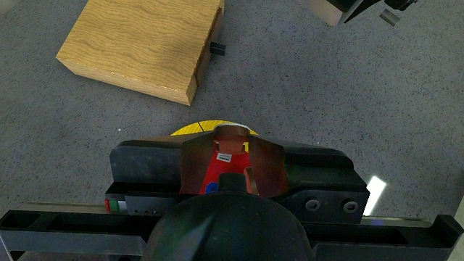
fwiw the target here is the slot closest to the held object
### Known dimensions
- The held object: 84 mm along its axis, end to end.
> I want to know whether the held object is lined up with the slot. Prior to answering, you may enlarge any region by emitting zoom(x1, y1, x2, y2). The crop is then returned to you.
zoom(180, 110, 280, 210)
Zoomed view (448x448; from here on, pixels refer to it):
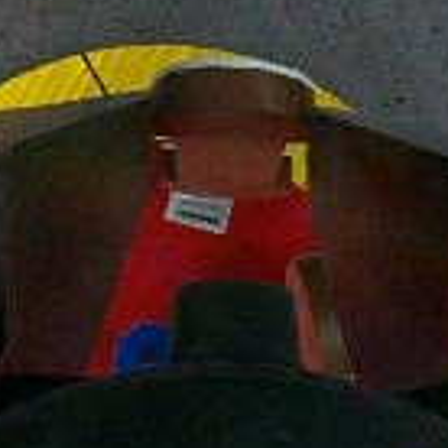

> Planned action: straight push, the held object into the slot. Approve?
Not yet. Twist the held object 12° clockwise, as seen from its rear end. Shift the held object 5.6 mm left and 2.6 mm toward the bottom of the picture. Then push it straight in.

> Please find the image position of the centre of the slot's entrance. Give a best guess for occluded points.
(198, 209)

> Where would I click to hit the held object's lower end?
(223, 195)

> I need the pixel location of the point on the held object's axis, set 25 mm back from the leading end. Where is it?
(226, 170)

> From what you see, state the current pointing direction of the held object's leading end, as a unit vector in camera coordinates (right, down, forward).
[-0.03, 0.29, 0.96]

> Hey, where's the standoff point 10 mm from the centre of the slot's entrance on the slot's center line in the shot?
(199, 201)

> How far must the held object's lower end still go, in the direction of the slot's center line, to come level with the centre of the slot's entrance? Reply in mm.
Unclear when looking along the axis: about 0 to 22 mm. A side view would settle it.

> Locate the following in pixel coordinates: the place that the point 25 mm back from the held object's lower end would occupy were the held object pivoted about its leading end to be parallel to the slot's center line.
(227, 171)

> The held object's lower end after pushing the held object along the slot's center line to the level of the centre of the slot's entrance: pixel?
(223, 198)

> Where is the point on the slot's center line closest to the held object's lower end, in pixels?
(198, 206)
